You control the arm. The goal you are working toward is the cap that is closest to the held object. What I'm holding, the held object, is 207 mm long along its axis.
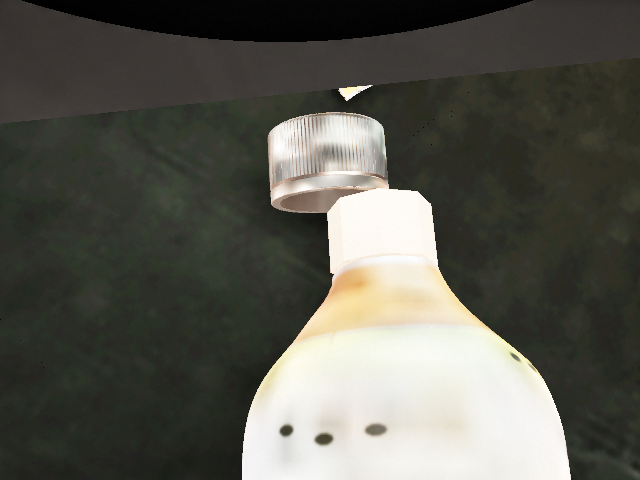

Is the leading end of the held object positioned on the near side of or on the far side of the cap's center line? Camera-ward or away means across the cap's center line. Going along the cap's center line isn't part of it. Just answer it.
Near side
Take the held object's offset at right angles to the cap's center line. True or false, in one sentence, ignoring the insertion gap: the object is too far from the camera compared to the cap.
False, it is not too far from the camera.
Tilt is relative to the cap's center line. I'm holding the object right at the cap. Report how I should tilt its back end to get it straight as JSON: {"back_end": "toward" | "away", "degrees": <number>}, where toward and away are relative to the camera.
{"back_end": "away", "degrees": 10.3}
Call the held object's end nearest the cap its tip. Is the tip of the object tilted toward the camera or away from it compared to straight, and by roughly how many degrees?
Away from the camera, 10.3°
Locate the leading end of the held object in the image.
x=378, y=208
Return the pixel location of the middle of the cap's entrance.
x=330, y=200
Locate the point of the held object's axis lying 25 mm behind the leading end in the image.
x=387, y=308
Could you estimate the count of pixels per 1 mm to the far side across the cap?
0.8
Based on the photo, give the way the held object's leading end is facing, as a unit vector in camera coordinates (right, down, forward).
[-0.05, -0.95, 0.31]
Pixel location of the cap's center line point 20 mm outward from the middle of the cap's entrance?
x=335, y=276
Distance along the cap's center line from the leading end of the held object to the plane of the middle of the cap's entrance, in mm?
4.9 mm
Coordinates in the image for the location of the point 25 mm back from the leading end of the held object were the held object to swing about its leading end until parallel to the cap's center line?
x=387, y=311
